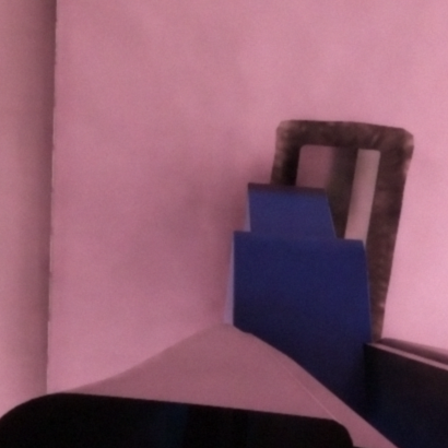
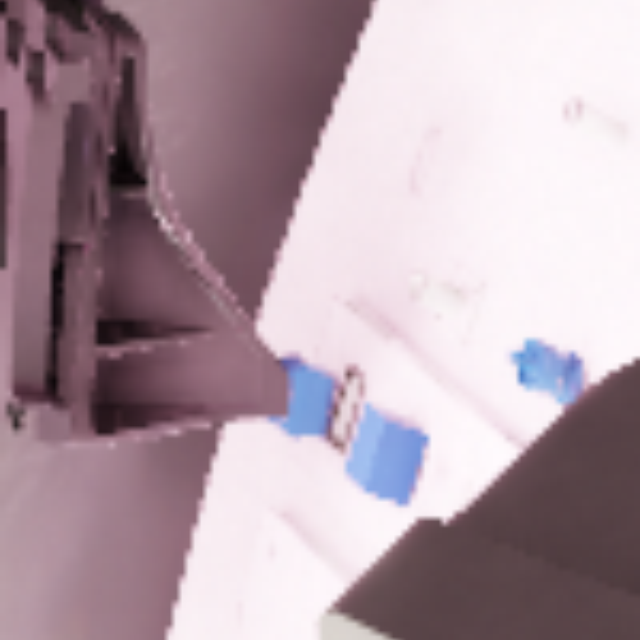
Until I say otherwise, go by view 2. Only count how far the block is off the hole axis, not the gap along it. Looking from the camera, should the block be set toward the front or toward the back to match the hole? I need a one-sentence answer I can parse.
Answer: It should be set toward the front.
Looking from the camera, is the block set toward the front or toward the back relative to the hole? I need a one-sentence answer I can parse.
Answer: It is set toward the back.
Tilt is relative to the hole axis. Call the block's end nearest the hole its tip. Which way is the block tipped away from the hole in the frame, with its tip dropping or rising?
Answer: rising
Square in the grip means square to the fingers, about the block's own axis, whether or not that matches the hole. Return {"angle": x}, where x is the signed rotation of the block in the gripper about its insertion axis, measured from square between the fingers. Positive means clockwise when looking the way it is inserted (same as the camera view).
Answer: {"angle": -2}
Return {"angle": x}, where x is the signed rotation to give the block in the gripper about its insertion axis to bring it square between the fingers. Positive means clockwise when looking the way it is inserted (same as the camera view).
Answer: {"angle": 2}
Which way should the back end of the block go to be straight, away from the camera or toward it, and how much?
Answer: Toward the camera, 3 degrees.
